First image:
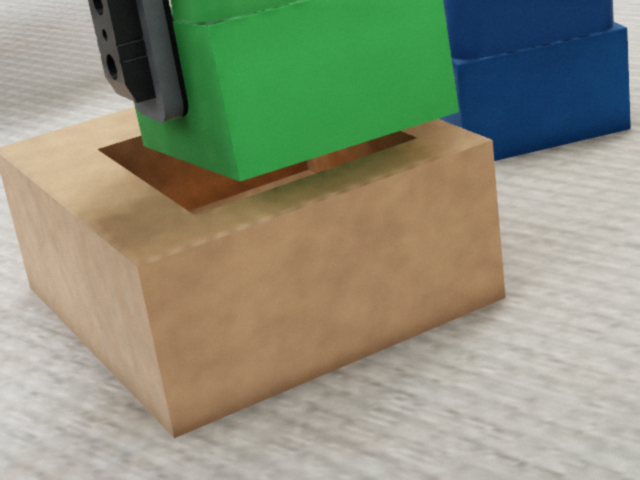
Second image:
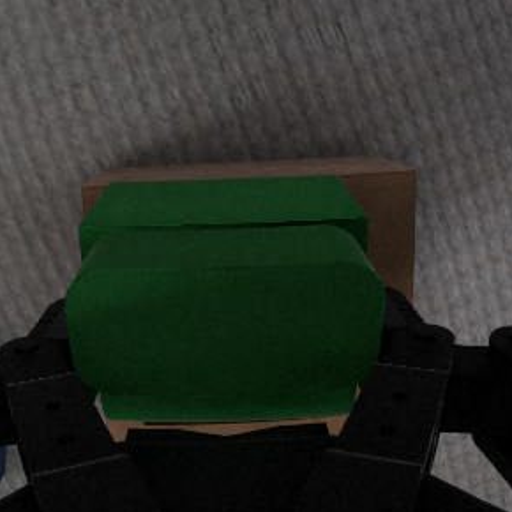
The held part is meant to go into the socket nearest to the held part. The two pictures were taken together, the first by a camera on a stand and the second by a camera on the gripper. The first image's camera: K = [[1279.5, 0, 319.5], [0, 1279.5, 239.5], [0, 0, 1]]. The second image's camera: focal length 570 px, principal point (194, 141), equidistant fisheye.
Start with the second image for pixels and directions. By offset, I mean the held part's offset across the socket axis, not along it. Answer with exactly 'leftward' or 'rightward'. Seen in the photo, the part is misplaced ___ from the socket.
leftward
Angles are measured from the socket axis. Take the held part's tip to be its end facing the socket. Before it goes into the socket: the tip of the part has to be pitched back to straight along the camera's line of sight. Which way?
Away from the lens
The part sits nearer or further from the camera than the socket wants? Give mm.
Nearer, 20.0 mm.
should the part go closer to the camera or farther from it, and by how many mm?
farther from the camera, 20.0 mm
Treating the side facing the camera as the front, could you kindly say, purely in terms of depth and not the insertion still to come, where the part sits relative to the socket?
In front of it
